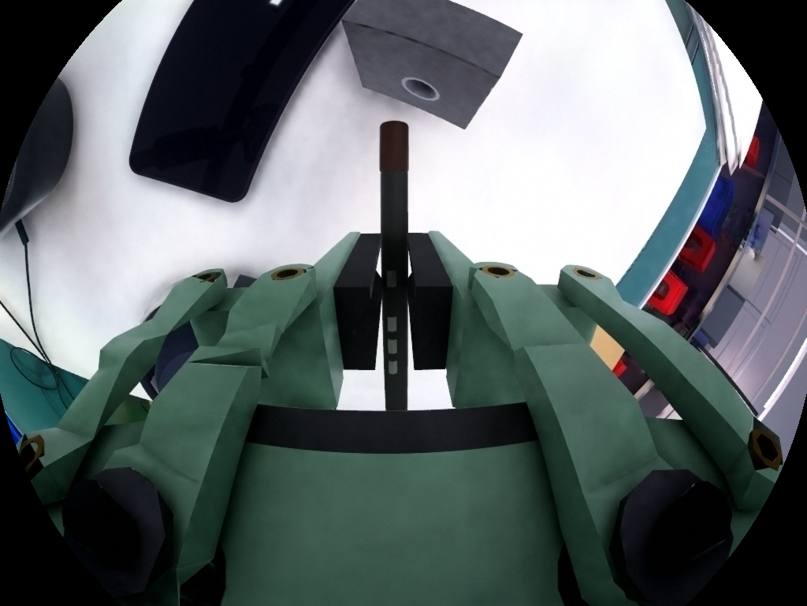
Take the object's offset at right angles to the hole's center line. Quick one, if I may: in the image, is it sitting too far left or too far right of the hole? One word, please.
left

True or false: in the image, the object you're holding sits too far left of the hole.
True

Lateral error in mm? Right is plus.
-2.2 mm

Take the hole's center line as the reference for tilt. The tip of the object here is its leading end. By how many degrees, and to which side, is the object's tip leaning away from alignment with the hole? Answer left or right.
25.4 degrees, left

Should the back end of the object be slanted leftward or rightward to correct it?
It should be slanted leftward.

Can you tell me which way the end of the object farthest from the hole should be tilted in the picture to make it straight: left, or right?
Left
